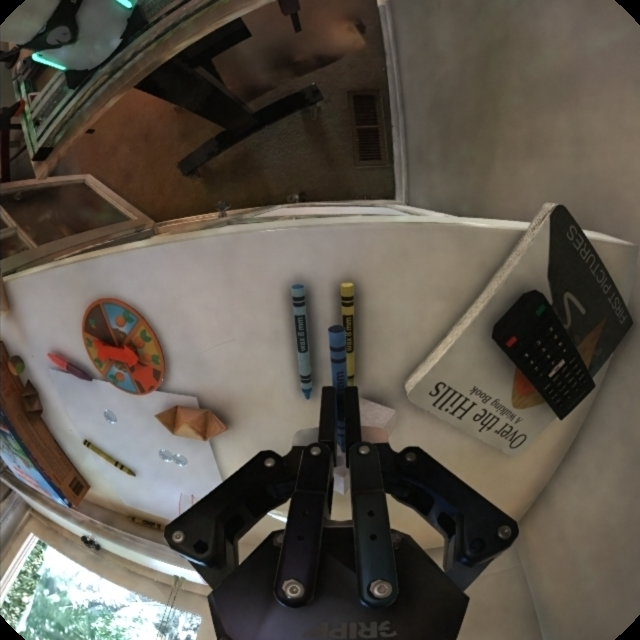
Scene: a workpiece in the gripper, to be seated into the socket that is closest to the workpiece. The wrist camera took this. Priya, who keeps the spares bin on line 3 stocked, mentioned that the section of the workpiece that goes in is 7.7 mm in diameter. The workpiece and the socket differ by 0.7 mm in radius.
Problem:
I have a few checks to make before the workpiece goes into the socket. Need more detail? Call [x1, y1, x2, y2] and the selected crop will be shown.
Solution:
[290, 410, 390, 510]
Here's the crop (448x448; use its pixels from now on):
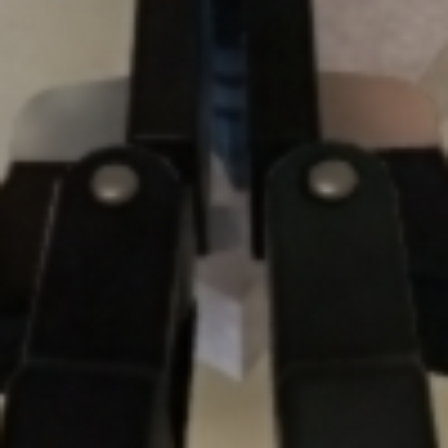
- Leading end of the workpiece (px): (241, 187)
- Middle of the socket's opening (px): (215, 228)
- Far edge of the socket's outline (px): (214, 204)
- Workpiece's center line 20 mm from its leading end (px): (236, 90)
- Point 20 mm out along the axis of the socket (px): (211, 133)
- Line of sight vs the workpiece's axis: 40.5°
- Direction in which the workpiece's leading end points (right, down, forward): [0.08, 0.91, 0.41]
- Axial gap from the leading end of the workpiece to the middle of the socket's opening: 4 mm
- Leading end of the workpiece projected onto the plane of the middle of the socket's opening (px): (241, 204)
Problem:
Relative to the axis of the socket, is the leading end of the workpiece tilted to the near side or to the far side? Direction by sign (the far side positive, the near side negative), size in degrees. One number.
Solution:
0.1
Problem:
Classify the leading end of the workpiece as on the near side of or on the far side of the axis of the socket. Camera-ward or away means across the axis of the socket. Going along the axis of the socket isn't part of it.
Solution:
Far side
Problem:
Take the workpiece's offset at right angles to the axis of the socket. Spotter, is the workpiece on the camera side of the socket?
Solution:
No
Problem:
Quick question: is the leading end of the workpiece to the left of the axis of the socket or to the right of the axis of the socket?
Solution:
Right
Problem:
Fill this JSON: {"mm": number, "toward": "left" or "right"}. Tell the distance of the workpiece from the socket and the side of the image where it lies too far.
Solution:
{"mm": 4, "toward": "right"}
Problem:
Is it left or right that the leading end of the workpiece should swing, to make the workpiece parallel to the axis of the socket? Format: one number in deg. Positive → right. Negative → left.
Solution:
-1.2
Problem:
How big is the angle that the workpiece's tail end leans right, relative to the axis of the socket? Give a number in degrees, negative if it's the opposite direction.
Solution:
-1.2
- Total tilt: 1.2°
